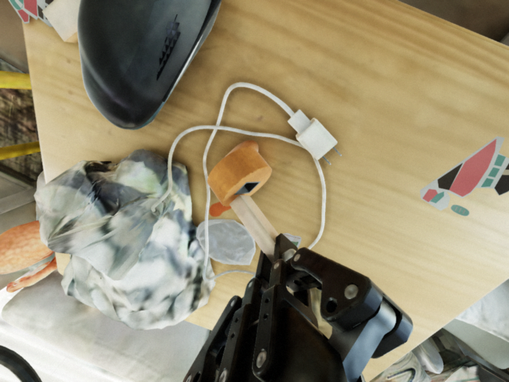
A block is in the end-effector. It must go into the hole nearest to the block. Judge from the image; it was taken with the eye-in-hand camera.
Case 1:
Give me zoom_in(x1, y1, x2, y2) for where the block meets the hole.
zoom_in(190, 170, 290, 270)
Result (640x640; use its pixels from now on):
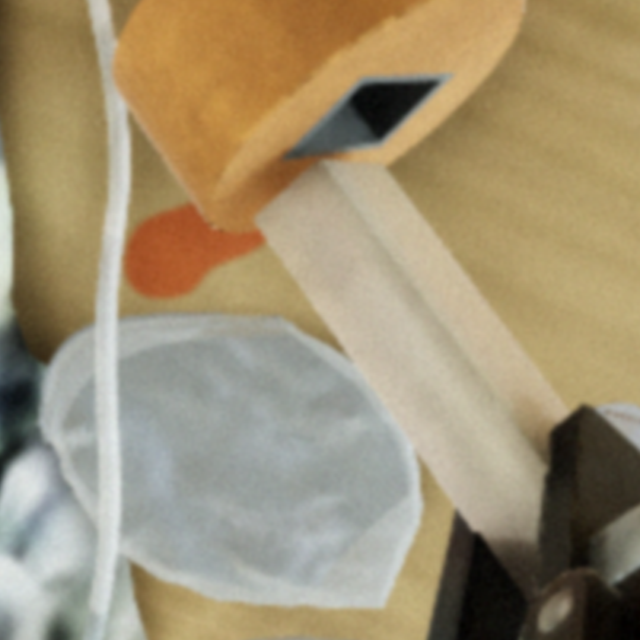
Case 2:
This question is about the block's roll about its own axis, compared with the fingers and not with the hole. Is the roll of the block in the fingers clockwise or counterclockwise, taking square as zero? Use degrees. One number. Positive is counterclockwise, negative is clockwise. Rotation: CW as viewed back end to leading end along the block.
-8
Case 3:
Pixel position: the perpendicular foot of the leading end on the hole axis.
(390, 138)
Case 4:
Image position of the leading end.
(319, 189)
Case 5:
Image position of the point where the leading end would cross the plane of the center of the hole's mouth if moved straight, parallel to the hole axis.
(301, 164)
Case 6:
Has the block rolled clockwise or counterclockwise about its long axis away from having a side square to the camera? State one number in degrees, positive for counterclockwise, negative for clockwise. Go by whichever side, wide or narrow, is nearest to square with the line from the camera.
+20
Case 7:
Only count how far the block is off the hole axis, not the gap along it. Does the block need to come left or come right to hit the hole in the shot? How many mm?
Right, 13 mm
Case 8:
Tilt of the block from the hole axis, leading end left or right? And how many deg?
0°
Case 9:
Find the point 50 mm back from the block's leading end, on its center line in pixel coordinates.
(519, 462)
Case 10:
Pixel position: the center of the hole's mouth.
(372, 115)
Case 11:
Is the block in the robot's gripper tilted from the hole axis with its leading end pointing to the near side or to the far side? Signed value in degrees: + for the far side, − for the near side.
0
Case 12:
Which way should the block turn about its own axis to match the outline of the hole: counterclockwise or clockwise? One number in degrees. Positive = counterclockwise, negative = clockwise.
+9
